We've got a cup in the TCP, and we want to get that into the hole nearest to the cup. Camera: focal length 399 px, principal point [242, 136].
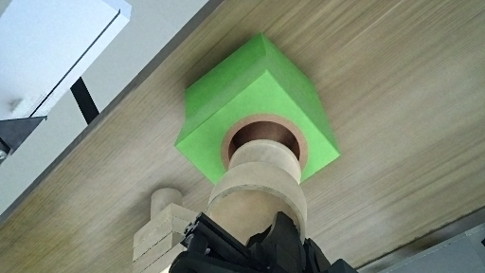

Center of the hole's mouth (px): [264, 153]
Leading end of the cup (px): [264, 172]
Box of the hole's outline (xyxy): [228, 120, 299, 184]
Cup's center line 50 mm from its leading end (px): [255, 221]
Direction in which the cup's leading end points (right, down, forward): [0.13, -0.38, 0.92]
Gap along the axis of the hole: 0.0116 m
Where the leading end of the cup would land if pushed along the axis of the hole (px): [264, 162]
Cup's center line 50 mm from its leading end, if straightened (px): [264, 226]
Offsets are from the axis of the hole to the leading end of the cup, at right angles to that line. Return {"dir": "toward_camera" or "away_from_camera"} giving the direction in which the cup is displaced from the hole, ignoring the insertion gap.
{"dir": "away_from_camera"}
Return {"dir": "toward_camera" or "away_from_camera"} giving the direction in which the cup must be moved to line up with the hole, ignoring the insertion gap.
{"dir": "toward_camera"}
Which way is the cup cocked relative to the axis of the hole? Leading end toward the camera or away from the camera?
Away
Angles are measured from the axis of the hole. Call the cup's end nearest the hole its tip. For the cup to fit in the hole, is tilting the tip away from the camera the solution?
No
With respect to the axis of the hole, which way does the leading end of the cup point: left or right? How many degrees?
Right, 5°
